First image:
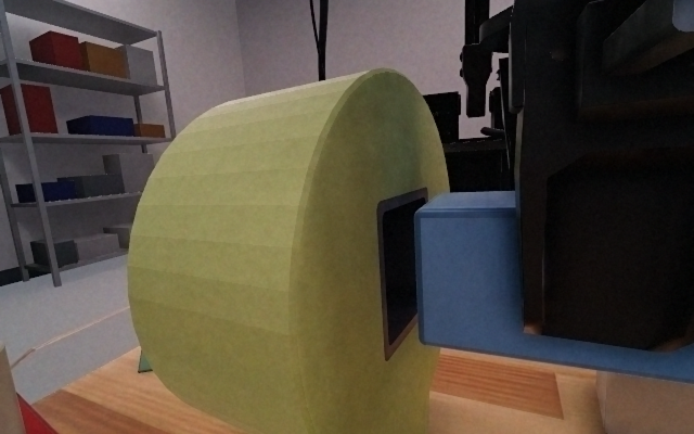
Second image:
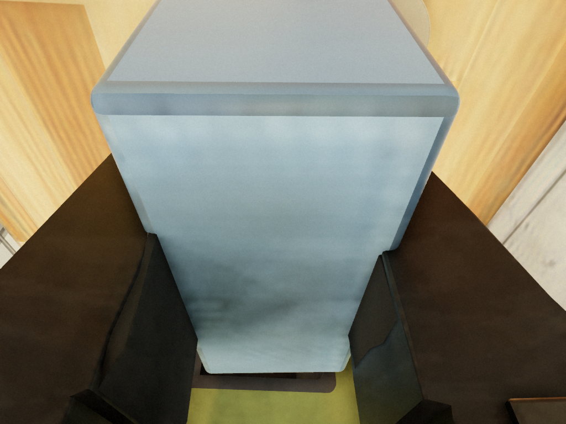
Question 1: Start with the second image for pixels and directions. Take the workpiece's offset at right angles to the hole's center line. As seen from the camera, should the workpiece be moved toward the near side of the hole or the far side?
far
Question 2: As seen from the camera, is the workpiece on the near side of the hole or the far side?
near
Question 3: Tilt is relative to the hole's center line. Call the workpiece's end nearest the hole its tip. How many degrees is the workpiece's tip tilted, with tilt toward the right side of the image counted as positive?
6°
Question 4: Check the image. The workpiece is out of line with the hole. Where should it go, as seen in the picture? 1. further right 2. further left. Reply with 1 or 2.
2
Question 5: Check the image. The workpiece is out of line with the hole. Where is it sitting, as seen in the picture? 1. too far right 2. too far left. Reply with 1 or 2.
1
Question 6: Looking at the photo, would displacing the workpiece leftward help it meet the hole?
Yes
